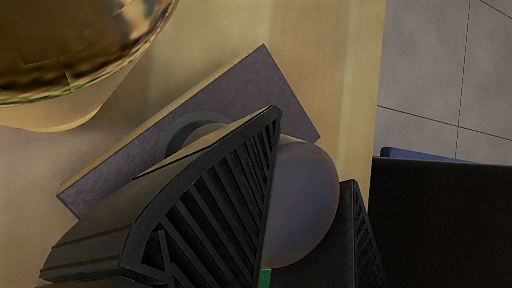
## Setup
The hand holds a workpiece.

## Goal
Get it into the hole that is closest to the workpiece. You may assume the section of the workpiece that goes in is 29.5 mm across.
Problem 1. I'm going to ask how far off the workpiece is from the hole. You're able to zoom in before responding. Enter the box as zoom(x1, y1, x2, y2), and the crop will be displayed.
zoom(70, 58, 300, 288)
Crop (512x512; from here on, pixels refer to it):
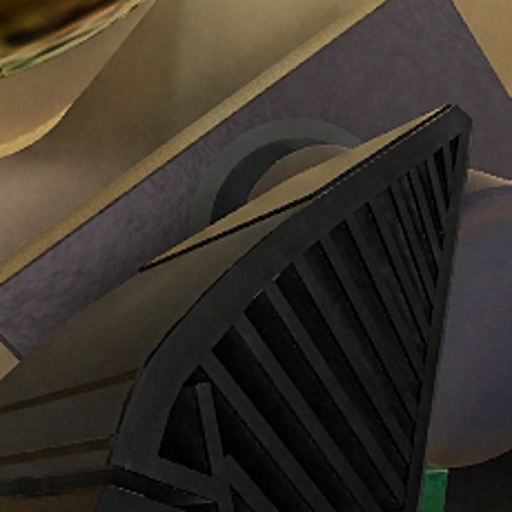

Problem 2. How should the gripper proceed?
Tilt the workpiece's back end 12° up in the image and 7° towards the camera, pivoting on its leading end. Shift the workpiece 2.5 mm away from the camera. Then guide it straight in.
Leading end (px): [320, 227]
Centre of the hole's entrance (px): [302, 230]
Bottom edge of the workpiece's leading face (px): [298, 307]
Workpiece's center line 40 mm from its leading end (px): [468, 322]
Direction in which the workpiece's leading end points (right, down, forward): [-0.52, -0.23, 0.82]
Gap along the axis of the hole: 14.4 mm
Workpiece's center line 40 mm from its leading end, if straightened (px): [450, 247]
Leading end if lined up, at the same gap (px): [333, 235]
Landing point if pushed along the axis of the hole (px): [290, 222]
